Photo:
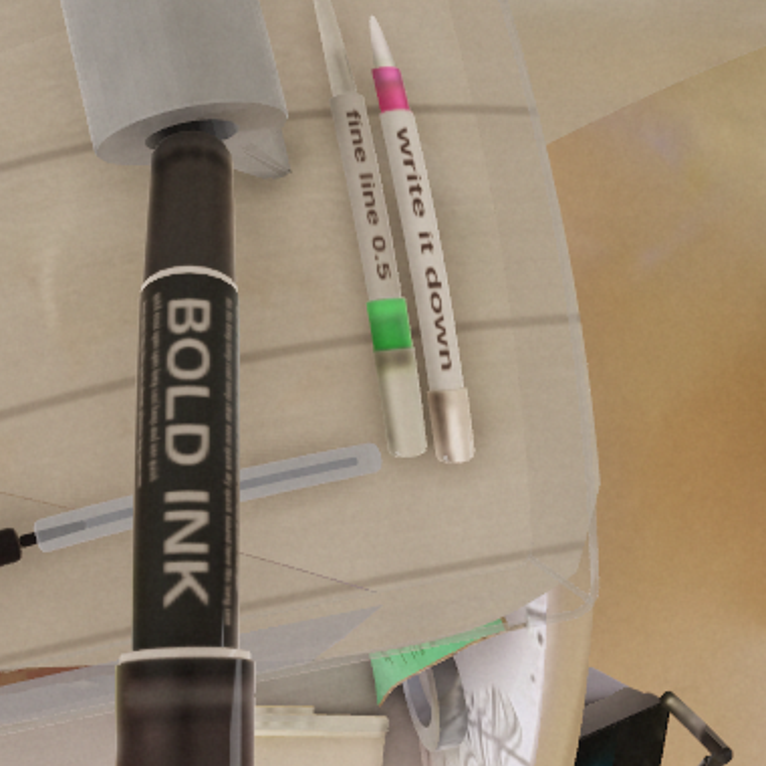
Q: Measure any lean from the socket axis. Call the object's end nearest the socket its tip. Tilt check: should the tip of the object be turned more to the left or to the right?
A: left
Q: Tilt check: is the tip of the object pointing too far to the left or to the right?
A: right
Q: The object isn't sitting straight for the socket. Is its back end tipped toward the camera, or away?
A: Toward
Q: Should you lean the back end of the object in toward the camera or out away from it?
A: away
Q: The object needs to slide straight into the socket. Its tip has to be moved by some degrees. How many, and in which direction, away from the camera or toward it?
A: 27.4 degrees, toward the camera.
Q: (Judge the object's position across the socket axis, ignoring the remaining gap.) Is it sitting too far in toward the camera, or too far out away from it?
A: Too far in toward the camera
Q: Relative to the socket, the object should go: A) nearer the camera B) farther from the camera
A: B
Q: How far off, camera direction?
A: 6 mm too close to the camera.
